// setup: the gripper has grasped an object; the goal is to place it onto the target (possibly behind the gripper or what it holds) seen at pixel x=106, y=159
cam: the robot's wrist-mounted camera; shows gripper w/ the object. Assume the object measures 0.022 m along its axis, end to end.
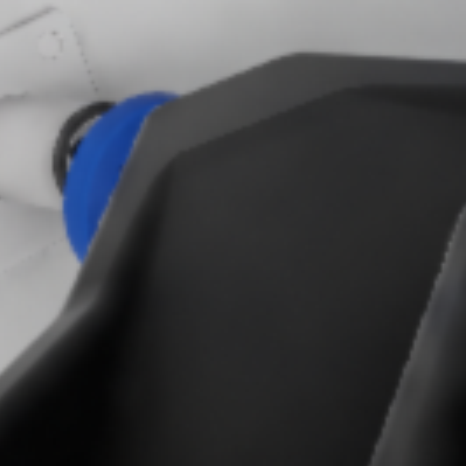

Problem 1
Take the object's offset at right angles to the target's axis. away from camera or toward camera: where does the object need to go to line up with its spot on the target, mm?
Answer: toward camera, 1.4 mm
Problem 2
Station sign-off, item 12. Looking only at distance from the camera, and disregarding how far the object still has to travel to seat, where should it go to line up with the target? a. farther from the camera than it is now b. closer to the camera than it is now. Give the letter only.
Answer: b
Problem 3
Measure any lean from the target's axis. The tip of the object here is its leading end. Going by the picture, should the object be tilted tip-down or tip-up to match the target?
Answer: tip-down
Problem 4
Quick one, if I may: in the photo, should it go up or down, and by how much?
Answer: Up, 1.8 mm
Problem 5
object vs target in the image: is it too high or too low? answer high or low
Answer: low
